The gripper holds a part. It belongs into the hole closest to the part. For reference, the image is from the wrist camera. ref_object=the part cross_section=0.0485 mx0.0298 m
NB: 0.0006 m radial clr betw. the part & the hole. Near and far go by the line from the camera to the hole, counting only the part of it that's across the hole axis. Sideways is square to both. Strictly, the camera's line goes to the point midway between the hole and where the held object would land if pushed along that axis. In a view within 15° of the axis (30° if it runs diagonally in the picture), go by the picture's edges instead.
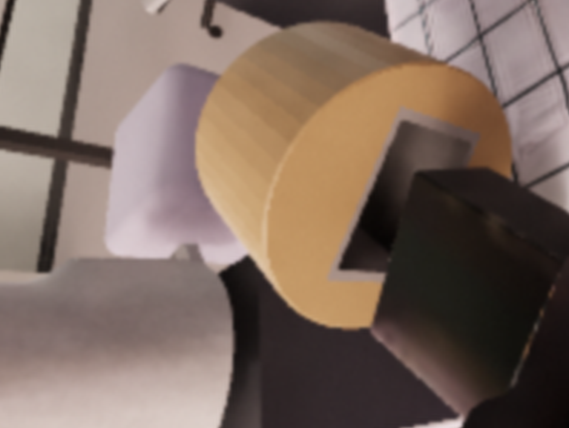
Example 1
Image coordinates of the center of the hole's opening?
(408, 202)
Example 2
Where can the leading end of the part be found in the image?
(429, 245)
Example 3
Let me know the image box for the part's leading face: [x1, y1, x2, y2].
[367, 165, 487, 331]
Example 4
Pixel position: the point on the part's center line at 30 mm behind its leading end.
(507, 300)
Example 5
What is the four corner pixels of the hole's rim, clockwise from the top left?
(401, 117), (472, 142), (413, 275), (336, 269)
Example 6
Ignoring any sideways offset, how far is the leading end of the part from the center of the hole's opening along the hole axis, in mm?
21.2 mm
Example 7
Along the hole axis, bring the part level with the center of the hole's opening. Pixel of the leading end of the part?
(390, 213)
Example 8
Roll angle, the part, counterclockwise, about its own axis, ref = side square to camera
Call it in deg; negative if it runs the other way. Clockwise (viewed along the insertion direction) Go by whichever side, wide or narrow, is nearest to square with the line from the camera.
30
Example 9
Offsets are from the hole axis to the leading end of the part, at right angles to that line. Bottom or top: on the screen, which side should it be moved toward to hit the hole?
top
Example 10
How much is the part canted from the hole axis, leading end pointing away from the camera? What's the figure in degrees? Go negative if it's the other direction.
-5
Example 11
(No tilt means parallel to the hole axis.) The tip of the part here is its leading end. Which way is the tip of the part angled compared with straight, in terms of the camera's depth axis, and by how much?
Toward the camera, 5°
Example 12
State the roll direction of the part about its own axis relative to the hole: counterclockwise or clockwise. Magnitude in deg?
counterclockwise, 11 degrees
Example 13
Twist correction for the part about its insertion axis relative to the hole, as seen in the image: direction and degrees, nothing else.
clockwise 11°
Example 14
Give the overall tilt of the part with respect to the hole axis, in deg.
6 degrees
